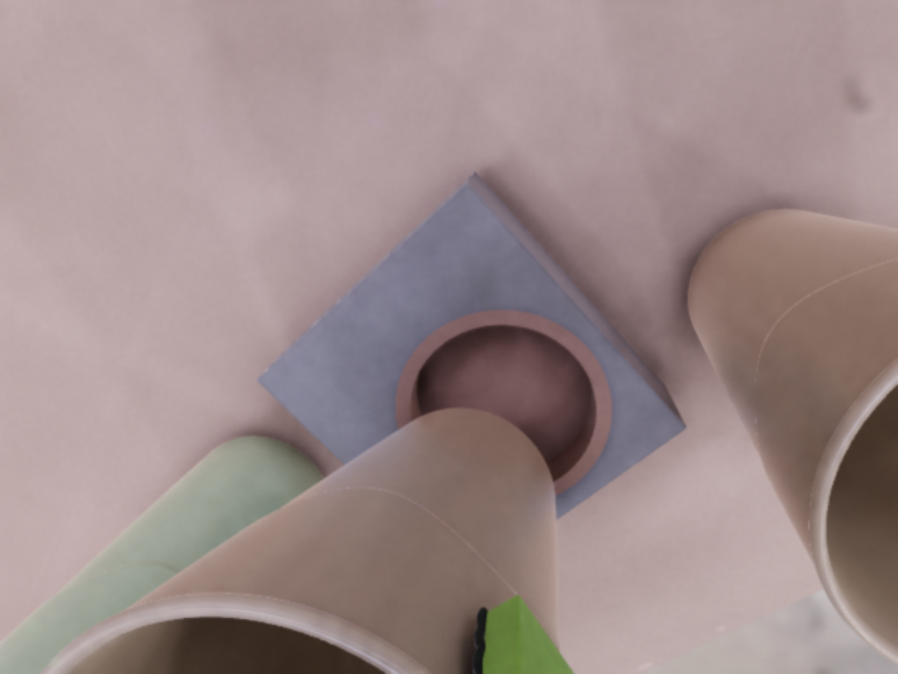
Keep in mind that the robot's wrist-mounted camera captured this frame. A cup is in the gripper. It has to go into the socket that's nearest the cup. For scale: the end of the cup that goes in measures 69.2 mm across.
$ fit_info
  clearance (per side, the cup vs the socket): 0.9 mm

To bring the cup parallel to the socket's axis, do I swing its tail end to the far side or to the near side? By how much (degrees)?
10° to the far side

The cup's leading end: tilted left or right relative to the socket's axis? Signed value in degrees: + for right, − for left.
+8

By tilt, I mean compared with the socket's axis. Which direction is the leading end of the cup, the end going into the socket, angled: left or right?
right

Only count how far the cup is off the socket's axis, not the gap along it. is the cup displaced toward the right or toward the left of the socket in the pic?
toward the left

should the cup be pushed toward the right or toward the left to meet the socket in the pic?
toward the right

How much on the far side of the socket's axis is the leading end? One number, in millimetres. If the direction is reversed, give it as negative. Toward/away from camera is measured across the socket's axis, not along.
+25

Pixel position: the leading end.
(464, 494)

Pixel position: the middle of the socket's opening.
(502, 413)

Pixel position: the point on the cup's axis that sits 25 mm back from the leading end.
(450, 521)

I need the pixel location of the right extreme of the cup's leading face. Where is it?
(554, 510)

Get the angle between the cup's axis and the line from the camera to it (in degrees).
24

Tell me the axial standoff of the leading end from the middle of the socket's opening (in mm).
20

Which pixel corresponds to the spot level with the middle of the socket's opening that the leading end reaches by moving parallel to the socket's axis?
(468, 467)

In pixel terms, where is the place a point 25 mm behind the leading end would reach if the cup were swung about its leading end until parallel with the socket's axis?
(458, 535)

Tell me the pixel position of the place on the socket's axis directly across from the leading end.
(500, 437)
